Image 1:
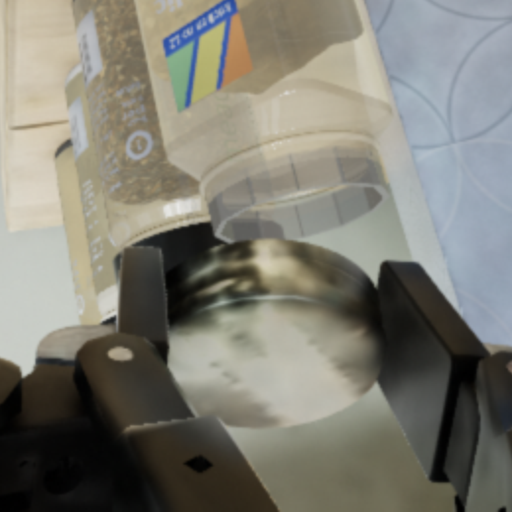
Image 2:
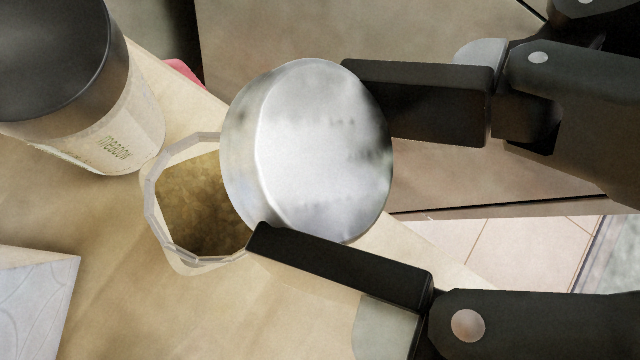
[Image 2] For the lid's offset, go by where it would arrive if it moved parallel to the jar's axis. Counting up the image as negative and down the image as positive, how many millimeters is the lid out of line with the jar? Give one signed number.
-7.8 mm

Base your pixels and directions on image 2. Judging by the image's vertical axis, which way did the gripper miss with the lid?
Up

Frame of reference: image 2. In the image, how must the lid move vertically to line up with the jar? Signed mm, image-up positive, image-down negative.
-7.8 mm

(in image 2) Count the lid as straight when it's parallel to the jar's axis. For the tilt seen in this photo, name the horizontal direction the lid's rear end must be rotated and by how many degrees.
Left, 27°

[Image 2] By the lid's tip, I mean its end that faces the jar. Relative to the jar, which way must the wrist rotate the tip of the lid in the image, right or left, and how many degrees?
Right, 27 degrees

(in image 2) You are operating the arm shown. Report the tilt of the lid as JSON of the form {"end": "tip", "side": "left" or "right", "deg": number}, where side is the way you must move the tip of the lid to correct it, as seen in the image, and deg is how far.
{"end": "tip", "side": "right", "deg": 27}

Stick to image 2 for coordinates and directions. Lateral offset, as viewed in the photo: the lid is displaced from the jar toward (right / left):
Right

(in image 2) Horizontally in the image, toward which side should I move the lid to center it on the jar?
The left.
